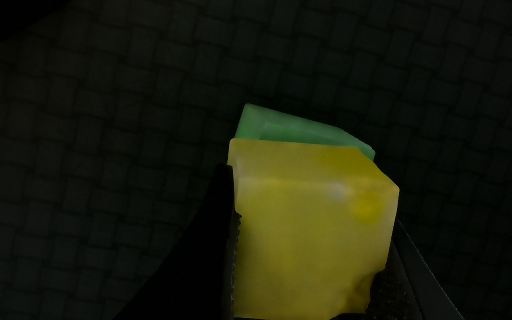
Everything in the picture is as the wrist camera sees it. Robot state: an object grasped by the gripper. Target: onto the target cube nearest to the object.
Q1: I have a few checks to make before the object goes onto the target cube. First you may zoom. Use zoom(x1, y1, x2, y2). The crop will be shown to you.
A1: zoom(120, 10, 430, 320)
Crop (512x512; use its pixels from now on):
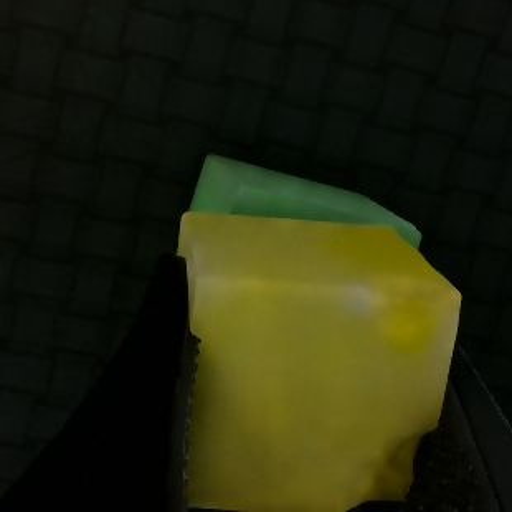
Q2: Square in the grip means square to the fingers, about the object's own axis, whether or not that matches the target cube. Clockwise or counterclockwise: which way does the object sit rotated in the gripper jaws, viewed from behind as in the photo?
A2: Counterclockwise
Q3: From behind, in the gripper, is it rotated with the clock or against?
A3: against
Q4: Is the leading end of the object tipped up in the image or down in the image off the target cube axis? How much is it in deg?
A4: 1° up
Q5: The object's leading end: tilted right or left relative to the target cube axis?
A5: Right
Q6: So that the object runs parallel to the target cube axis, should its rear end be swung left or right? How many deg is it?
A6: 4° right
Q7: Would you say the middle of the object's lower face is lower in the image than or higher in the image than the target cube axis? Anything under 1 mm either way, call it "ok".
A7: ok
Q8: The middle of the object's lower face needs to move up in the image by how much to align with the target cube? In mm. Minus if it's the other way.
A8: 0.6
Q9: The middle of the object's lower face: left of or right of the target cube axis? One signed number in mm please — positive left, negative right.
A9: 5.7
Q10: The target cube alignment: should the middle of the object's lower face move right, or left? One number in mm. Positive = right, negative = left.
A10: 5.7
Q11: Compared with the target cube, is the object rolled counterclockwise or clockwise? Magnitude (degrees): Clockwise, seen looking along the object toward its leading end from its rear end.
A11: 12° counterclockwise
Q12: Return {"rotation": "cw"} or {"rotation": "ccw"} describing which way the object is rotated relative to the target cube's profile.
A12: {"rotation": "ccw"}
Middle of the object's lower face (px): (277, 312)
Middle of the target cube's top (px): (304, 300)
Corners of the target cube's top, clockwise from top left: (239, 181), (427, 233), (364, 409), (181, 367)
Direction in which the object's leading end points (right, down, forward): [-0.08, -0.28, 0.96]
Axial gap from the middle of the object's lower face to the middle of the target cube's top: 4.0 mm
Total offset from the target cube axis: 5.7 mm
